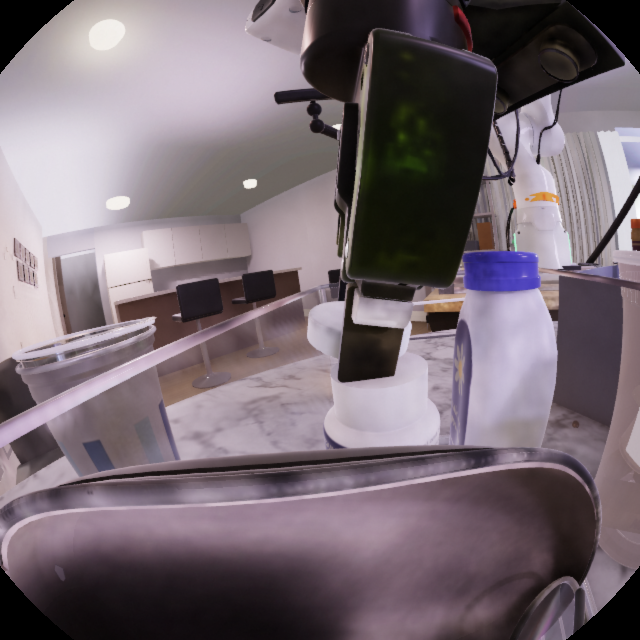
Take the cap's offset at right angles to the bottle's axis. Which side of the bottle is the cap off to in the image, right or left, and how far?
Left, 8 mm
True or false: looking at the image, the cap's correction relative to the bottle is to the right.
True
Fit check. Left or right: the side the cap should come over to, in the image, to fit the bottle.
Right
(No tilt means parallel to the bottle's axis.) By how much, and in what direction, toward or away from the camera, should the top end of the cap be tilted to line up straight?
8° away from the camera
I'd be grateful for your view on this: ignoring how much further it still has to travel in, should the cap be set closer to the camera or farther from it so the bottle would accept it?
closer
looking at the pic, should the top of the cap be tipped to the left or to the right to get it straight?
left
